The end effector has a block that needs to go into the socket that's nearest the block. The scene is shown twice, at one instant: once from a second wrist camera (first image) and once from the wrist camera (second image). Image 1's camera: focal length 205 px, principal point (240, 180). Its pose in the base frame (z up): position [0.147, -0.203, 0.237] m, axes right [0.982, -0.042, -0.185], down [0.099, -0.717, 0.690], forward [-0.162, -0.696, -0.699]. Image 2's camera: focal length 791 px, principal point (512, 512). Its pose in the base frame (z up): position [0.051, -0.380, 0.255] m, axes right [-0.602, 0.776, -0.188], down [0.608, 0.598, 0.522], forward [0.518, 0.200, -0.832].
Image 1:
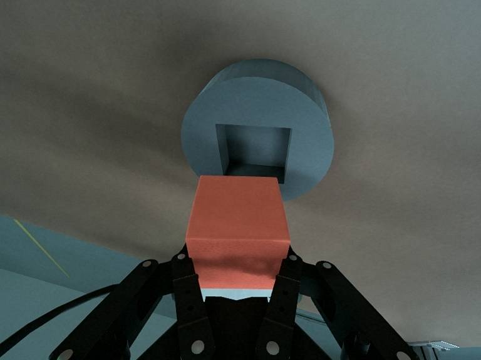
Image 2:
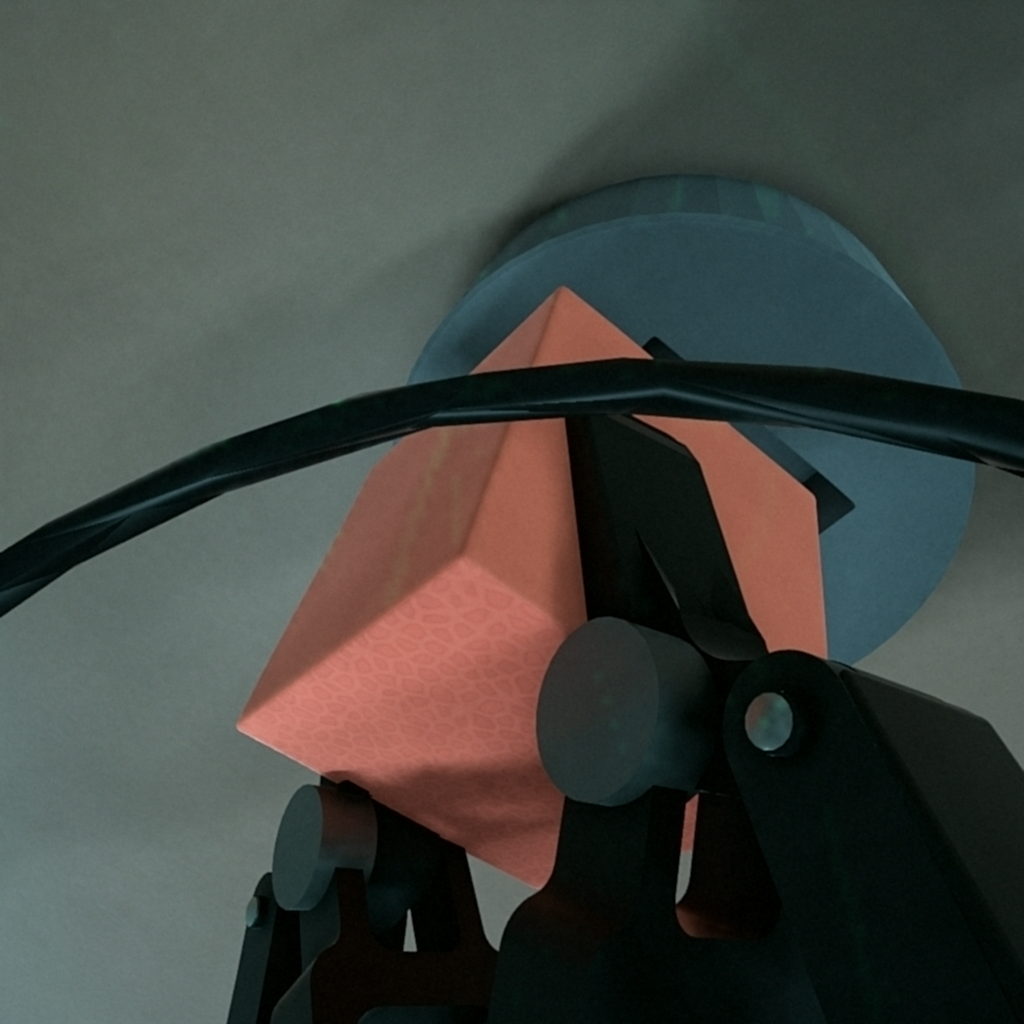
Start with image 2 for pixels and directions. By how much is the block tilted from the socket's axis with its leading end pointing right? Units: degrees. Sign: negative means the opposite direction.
1

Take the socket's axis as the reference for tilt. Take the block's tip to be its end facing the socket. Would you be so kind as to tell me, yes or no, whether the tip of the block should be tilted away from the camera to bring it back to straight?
Yes

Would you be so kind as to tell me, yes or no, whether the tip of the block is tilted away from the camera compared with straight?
No

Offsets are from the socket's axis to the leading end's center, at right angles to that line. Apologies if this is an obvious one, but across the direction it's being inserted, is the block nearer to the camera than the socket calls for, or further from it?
nearer

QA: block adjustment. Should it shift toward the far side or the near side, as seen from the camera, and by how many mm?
Far side, 22.7 mm

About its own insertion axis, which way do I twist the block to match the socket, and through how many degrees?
Counterclockwise, through 3 degrees.

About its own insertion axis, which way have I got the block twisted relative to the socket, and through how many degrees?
Clockwise, through 3 degrees.

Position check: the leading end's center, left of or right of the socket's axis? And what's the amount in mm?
Left, 17.8 mm
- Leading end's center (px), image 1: (238, 203)
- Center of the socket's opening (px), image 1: (252, 156)
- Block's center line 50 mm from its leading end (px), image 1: (237, 254)
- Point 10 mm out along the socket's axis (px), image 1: (251, 163)
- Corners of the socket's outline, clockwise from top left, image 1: (215, 123), (292, 128), (284, 184), (222, 178)
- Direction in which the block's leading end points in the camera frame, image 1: [0.00, -0.62, 0.79]
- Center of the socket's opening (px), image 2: (661, 508)
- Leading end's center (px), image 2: (578, 482)
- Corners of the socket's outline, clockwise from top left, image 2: (656, 330), (858, 505), (665, 648), (483, 510)
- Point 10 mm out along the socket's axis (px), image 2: (659, 531)
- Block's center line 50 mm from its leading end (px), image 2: (525, 708)
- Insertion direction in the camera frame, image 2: [0.19, -0.52, 0.83]
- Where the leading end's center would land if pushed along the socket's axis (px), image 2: (595, 411)
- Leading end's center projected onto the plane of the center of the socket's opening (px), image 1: (244, 178)
